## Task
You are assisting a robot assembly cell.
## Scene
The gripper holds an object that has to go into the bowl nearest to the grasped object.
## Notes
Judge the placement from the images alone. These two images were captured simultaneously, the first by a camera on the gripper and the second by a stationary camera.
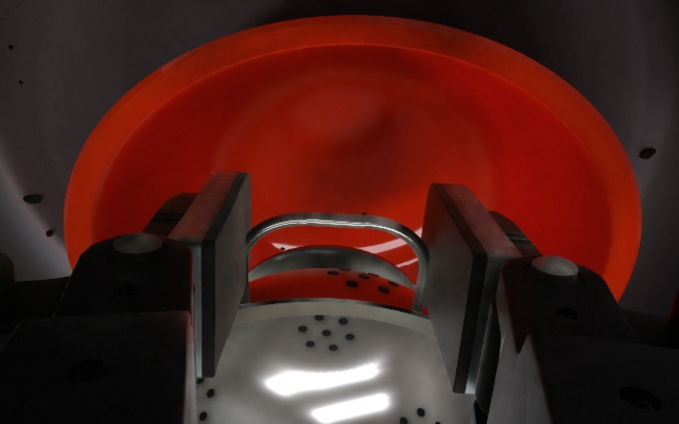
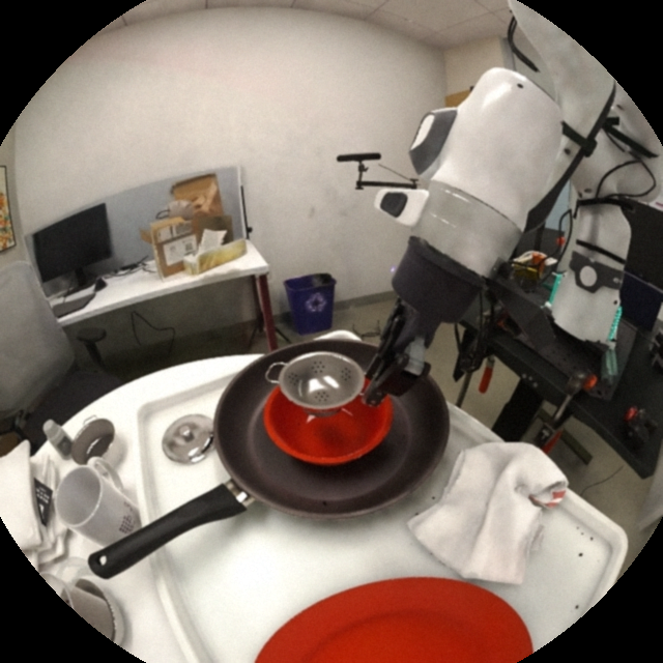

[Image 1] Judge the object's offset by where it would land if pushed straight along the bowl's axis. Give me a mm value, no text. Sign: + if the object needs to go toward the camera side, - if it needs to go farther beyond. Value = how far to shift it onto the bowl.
9

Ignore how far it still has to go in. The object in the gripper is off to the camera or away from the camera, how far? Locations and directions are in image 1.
Away from the camera, 9 mm.

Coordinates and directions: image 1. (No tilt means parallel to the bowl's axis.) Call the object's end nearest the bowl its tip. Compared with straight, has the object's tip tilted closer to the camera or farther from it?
Farther from the camera.

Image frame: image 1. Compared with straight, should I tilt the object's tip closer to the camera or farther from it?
Closer to the camera.

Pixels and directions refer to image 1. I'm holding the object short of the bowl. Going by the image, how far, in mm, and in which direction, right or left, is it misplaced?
7 mm, left
